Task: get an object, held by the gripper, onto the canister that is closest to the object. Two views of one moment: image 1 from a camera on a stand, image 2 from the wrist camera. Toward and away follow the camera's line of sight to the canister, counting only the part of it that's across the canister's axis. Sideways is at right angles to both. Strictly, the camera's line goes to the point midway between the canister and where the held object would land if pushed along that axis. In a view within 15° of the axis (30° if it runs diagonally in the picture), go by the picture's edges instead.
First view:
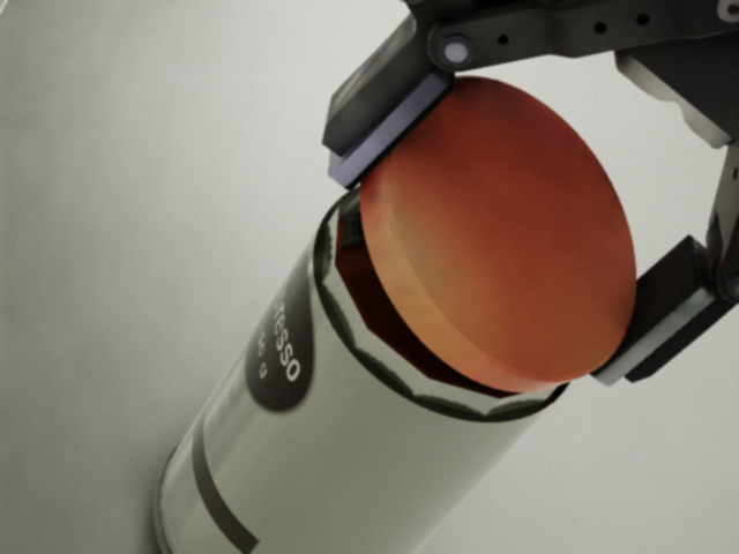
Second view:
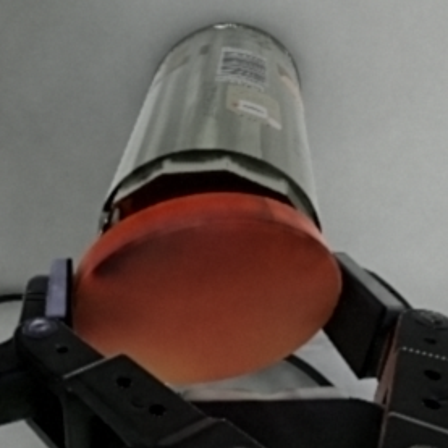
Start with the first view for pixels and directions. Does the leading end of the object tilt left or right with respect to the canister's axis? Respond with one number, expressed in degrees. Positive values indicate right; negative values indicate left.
-16

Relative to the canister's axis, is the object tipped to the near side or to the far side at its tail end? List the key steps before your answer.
Leading end at [489, 239]
10 mm back along its center line: [517, 224]
If it were straight, that would be at [508, 214]
The difference has a component of 0.9 px to the near side
At about 2.9 px/mm, that's 0.9 / 2.9 = 0.3 mm
Its tail end leans asin(0.3 / 10) = 2° that way, so its leading end points to the far side
Answer: near side

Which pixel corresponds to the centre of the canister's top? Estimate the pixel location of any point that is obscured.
[465, 274]

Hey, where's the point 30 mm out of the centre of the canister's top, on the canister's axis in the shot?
[522, 200]

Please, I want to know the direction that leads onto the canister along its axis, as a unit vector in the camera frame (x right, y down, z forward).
[-0.39, 0.57, 0.72]

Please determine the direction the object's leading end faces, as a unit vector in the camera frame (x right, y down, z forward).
[-0.59, 0.35, 0.73]

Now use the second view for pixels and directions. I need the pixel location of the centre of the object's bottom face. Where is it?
[197, 291]

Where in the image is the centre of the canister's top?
[201, 264]

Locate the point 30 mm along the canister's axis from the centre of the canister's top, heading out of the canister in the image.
[192, 332]

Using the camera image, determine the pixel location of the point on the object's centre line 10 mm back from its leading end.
[202, 317]

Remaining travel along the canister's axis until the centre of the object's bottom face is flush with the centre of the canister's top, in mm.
13.6 mm

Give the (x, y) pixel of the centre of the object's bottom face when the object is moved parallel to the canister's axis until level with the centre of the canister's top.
[200, 262]

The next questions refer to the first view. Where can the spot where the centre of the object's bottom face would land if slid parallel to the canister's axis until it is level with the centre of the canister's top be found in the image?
[464, 272]

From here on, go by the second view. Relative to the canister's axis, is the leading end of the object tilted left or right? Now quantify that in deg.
left, 15 degrees

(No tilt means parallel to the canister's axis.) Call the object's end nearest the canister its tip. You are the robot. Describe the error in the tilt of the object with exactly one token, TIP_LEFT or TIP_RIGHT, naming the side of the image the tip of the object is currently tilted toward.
TIP_LEFT
